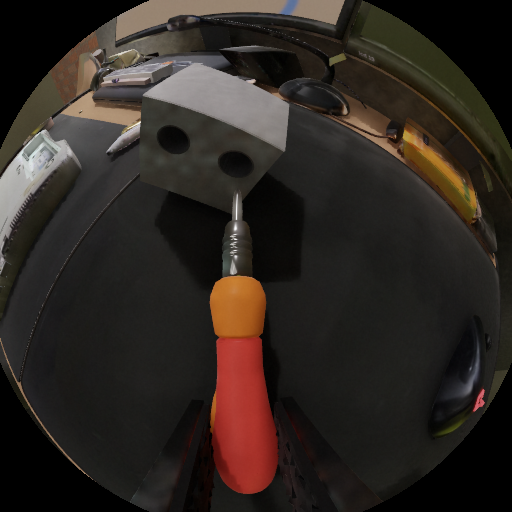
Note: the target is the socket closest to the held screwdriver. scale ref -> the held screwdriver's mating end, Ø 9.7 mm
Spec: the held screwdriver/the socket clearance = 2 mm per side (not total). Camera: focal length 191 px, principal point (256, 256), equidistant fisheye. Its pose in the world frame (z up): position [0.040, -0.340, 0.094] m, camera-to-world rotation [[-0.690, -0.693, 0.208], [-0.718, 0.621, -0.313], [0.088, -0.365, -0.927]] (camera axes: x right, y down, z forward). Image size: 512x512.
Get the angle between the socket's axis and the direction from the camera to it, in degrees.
42.8°
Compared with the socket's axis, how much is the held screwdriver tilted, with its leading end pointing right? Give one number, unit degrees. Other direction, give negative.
-11.4
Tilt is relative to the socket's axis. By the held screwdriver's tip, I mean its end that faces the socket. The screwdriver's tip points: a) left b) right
a
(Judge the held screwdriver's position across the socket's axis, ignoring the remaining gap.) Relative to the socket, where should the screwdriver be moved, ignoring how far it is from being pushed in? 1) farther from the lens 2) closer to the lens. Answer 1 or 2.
2
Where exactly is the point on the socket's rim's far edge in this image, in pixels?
(232, 175)
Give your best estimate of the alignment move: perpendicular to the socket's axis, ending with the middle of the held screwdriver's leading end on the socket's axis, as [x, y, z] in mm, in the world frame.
[2.5, 1.9, 2.6]
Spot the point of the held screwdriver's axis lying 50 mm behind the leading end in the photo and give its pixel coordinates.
(238, 329)
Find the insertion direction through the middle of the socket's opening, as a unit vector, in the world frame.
[0.60, -0.80, 0.00]
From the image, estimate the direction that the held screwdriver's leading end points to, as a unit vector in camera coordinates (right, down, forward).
[-0.04, -0.94, 0.34]
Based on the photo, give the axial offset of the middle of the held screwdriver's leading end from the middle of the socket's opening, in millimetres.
10.7 mm
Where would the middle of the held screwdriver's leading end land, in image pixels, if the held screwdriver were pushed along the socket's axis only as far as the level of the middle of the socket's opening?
(243, 170)
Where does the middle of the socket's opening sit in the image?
(235, 164)
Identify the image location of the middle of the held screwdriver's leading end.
(237, 188)
